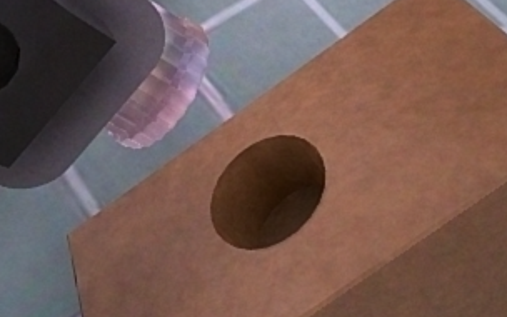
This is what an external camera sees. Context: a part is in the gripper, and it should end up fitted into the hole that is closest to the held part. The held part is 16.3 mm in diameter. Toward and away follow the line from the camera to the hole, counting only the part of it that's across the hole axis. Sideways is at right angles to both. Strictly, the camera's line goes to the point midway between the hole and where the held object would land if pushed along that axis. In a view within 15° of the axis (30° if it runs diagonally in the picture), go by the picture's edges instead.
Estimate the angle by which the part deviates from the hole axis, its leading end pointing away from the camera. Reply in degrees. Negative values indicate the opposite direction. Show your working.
If it were straight, the part would be seen about 54° from end-on
It's seen about 66° from end-on
Its tail end leans 66 - 54 = 12° further from the camera, so its leading end points nearer to the camera
Final answer: -12

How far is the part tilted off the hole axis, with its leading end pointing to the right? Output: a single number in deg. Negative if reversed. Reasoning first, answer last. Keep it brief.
Leading end at (166, 87)
10 mm back along its center line: (94, 45)
If it were straight, that would be at (115, 32)
The difference has a component of 24.1 px to the left
At about 9.24 px/mm, that's 24.1 / 9.24 = 2.6 mm
Its tail end leans asin(2.6 / 10) = 15° that way, so its leading end points to the right
Final answer: 15

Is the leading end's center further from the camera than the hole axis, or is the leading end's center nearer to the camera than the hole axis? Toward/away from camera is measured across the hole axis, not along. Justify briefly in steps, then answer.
Leading end at (166, 87), hole at (266, 189)
Gap along the axis ≈ 27.1 mm
Pushed straight in, it lands at (274, 201)
Its miss has a component of 14.4 px nearer to the camera
Scale that way ≈ 5.23 px/mm
Offset = 14.4 / 5.23 = 2.8 mm
Final answer: nearer

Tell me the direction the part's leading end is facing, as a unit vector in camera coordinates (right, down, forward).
[0.74, 0.47, 0.48]

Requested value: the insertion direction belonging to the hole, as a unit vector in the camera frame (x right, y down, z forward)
[0.49, 0.60, 0.63]
